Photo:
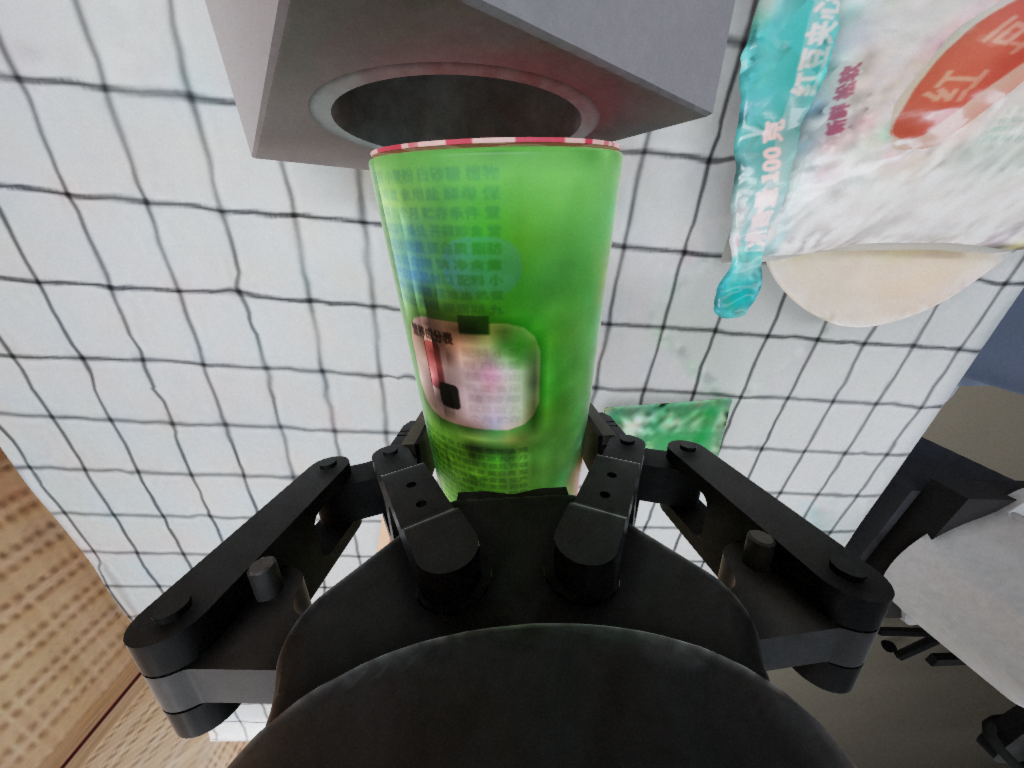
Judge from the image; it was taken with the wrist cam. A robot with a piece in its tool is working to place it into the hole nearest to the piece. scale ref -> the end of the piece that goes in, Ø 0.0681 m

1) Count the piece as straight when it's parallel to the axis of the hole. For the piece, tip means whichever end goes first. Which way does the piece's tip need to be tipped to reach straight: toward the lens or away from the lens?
Away from the lens, by 7°.
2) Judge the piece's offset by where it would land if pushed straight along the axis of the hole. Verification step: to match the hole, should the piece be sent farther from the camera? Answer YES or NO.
YES
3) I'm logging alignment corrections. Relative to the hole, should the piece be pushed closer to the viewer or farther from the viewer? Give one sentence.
It should be pushed farther from the viewer.
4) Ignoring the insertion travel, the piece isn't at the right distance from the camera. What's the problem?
It's too close to the camera.
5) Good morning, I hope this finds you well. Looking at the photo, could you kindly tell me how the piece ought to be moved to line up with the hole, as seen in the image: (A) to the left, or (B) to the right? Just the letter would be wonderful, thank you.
A
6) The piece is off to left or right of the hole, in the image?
Right
